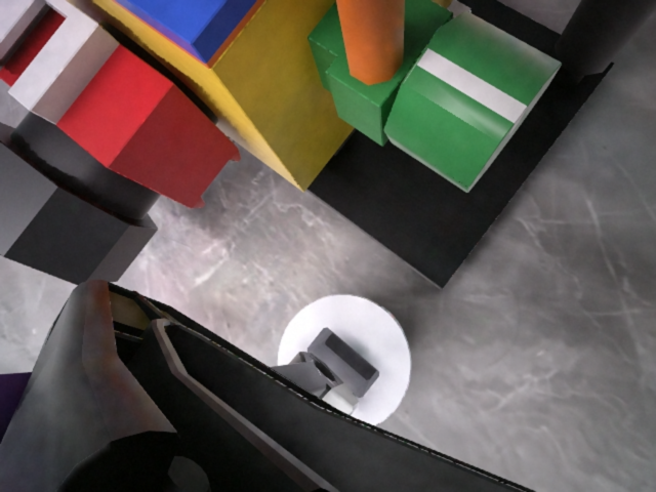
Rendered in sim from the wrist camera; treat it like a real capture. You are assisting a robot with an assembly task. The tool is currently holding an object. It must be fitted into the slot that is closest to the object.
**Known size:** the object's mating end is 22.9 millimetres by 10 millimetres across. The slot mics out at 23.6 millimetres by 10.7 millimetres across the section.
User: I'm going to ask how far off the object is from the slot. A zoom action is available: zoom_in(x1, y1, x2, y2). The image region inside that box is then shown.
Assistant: zoom_in(240, 300, 430, 490)
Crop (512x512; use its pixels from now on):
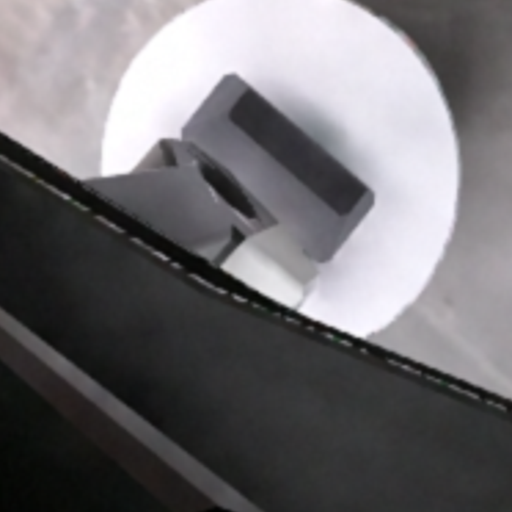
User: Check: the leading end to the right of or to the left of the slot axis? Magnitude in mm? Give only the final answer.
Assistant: Left, 4.9 mm
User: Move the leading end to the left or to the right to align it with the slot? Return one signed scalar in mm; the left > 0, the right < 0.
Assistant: -4.9
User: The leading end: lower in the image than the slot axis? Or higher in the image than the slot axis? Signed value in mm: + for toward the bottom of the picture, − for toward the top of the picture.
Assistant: 7.0
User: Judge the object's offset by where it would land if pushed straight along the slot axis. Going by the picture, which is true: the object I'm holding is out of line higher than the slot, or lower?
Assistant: lower
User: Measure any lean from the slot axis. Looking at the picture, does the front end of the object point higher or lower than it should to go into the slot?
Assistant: lower
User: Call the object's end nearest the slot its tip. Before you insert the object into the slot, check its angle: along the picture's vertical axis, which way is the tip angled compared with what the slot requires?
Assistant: Down
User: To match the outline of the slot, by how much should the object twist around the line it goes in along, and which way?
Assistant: Anticlockwise, 2.6°.
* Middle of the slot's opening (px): (276, 166)
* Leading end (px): (230, 231)
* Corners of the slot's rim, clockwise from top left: (229, 68), (380, 197), (324, 268), (175, 136)
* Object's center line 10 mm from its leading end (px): (208, 239)
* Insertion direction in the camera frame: [0.16, 0.16, 0.97]
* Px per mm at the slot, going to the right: 8.2
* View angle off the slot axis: 9.5°
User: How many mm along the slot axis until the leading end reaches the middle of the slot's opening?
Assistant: Hard to tell when looking along the axis: roughly 1 to 16 mm. A look from the side would help.
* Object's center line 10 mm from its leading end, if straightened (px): (215, 246)
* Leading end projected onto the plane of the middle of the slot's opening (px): (236, 225)
